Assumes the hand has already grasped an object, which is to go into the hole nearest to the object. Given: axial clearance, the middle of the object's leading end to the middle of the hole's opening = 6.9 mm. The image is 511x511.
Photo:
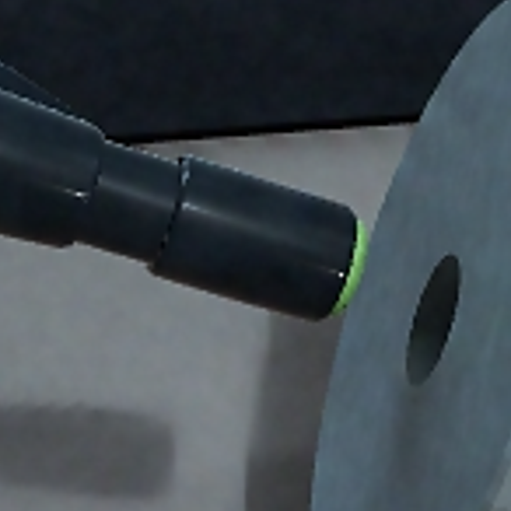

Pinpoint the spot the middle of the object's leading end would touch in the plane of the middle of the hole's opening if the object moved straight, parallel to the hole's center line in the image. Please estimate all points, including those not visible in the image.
(435, 296)
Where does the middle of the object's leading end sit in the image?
(355, 272)
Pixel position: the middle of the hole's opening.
(432, 320)
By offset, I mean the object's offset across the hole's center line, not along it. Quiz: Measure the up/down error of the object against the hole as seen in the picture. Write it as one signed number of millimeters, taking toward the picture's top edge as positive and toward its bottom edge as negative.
+1.9 mm
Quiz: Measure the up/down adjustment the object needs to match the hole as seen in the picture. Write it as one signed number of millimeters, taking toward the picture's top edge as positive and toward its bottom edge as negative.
-1.9 mm
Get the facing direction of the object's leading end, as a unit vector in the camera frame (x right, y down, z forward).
[0.90, 0.25, 0.36]
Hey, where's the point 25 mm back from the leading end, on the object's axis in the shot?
(49, 178)
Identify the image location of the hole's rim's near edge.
(451, 326)
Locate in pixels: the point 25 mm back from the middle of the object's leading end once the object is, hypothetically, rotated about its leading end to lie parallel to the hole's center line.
(49, 178)
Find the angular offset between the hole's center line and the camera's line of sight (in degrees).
74°
